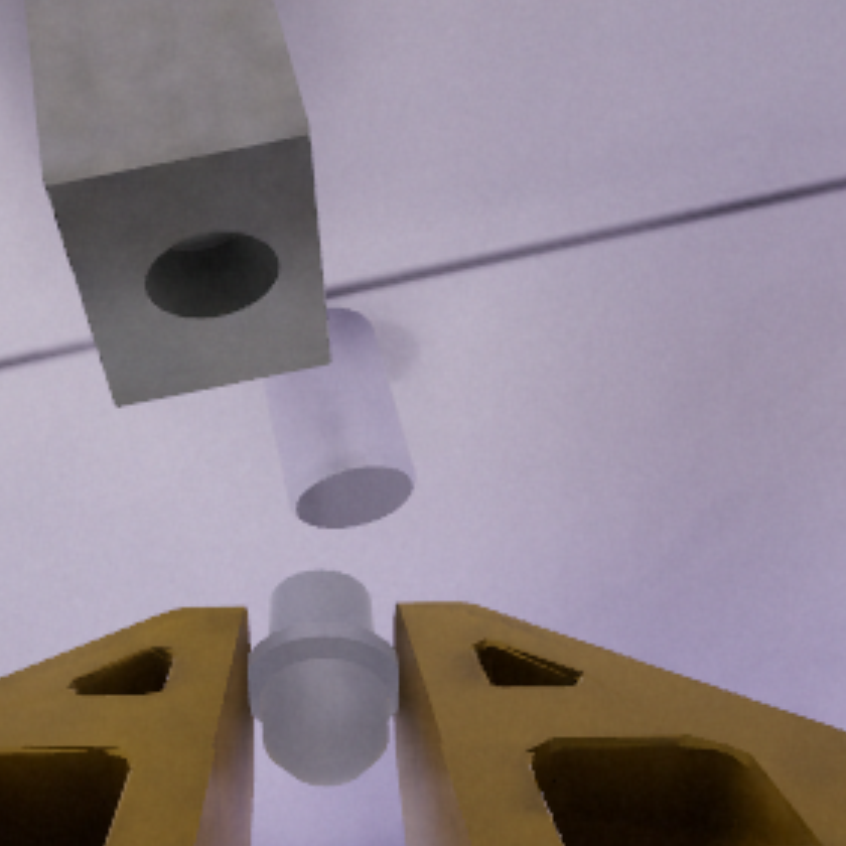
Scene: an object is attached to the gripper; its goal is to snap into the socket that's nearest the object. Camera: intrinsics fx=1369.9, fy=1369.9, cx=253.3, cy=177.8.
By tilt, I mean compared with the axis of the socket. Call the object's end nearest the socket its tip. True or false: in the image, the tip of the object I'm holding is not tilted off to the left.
True

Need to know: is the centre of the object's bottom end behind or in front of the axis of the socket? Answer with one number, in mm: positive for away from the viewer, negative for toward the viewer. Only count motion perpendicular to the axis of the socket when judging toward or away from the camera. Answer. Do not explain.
0.5

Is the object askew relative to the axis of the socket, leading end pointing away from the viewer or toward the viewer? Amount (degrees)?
away, 17°

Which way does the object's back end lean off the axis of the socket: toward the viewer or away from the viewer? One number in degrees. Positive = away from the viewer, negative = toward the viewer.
-17

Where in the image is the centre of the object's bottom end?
[320, 605]

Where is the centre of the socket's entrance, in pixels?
[212, 276]

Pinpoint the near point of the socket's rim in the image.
[202, 234]

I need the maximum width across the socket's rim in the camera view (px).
136 px

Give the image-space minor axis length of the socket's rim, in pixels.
83 px

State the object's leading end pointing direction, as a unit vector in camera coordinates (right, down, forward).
[0.01, -0.53, 0.85]

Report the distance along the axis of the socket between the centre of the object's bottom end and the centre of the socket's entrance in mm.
30.7 mm

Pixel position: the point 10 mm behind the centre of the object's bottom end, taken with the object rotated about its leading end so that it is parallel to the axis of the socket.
[351, 744]

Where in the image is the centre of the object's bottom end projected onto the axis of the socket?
[279, 611]
